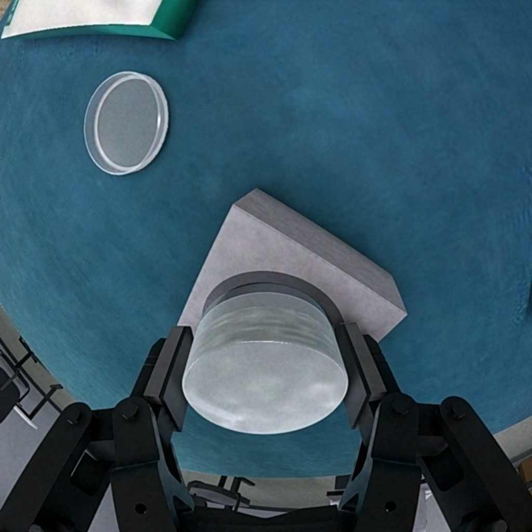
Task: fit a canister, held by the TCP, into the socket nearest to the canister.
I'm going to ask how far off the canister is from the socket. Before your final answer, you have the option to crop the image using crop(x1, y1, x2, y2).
crop(110, 230, 370, 490)
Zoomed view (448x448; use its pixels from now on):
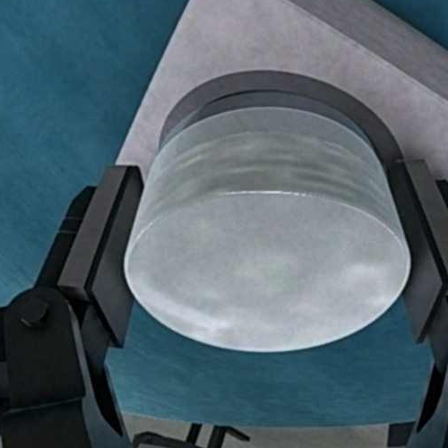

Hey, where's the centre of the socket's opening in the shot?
(277, 183)

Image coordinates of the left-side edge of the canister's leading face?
(153, 169)

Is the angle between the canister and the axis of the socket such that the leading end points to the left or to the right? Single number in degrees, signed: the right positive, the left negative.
-13

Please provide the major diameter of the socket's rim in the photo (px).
215 px

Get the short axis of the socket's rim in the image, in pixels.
158 px

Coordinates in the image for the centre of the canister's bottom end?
(266, 189)

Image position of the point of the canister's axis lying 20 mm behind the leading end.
(267, 251)

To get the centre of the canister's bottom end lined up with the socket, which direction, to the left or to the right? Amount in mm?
Right, 2.3 mm

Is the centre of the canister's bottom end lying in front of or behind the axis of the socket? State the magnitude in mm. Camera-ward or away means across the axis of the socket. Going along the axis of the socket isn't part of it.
In front, 4.3 mm

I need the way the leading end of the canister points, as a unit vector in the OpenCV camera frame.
[-0.01, -0.45, 0.89]

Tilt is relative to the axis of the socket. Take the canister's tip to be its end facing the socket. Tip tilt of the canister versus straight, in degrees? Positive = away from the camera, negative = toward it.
+3°

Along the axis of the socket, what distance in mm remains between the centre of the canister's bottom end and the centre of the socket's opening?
7.6 mm

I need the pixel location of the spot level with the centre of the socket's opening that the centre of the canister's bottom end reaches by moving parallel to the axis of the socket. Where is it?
(272, 169)

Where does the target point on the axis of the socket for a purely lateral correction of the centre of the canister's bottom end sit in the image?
(271, 203)

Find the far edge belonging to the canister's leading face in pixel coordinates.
(246, 257)
